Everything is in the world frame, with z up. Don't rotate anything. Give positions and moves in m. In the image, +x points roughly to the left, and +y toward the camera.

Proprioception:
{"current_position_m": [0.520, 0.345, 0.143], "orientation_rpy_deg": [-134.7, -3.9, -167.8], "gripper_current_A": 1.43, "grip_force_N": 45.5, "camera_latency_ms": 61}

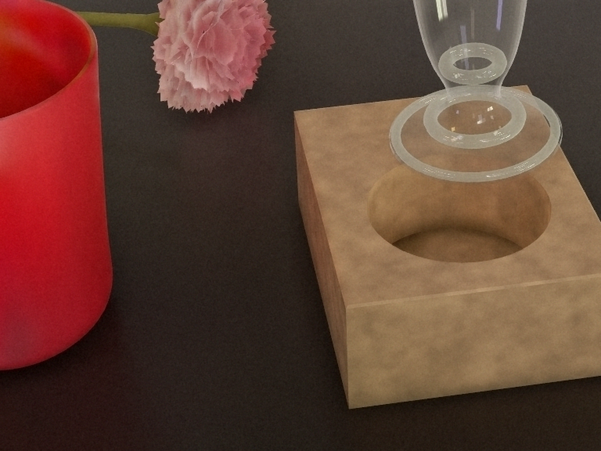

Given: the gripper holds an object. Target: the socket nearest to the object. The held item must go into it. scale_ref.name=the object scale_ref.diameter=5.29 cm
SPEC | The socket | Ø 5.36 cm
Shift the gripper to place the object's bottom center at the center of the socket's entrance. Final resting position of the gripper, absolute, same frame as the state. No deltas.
[0.524, 0.380, 0.141]
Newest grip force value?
45.5 N
